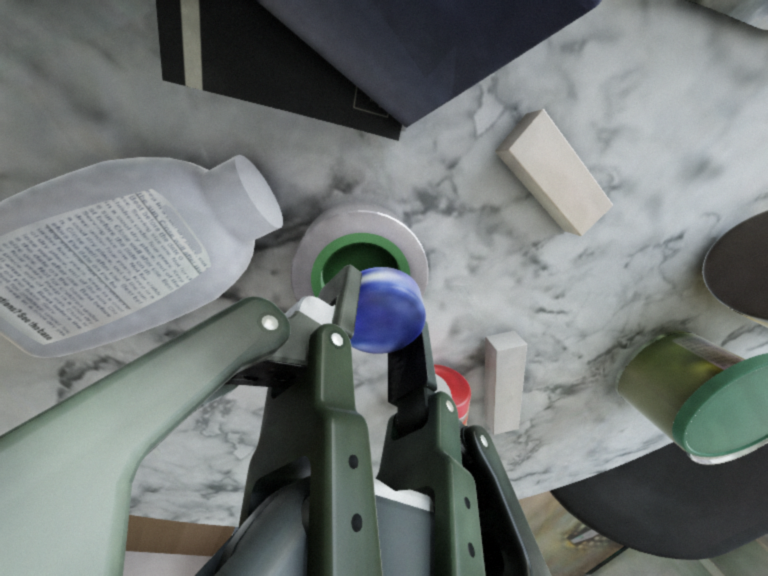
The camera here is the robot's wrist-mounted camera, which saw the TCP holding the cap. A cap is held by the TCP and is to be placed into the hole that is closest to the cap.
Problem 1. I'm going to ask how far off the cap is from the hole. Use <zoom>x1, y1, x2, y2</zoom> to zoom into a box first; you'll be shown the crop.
<zoom>280, 220, 450, 390</zoom>
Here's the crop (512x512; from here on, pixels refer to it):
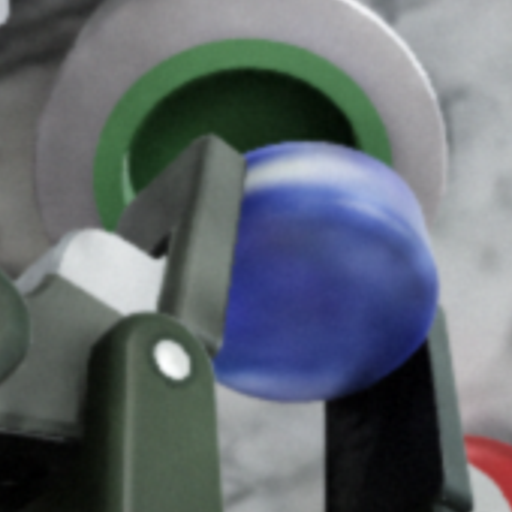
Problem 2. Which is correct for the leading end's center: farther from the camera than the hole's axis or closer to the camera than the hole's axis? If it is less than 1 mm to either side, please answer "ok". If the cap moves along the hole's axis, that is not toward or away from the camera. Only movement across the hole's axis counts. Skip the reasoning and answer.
Farther
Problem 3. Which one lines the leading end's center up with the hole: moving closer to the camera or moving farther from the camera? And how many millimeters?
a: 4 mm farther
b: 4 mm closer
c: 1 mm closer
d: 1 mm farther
b
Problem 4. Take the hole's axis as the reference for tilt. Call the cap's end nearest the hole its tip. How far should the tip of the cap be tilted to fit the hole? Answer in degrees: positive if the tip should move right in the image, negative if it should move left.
-5°
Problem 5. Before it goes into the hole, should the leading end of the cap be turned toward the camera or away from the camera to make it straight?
away
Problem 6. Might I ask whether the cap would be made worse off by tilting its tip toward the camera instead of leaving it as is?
Yes
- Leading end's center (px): (300, 246)
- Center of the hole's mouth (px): (246, 183)
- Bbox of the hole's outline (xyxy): [123, 67, 365, 286]
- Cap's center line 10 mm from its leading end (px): (304, 287)
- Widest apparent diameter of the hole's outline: 243 px
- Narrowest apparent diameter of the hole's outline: 218 px
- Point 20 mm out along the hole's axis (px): (253, 235)
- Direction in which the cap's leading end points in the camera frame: [-0.06, -0.56, 0.83]
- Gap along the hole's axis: 20 mm
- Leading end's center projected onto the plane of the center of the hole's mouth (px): (288, 195)
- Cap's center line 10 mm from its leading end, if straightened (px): (308, 278)
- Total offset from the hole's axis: 8 mm
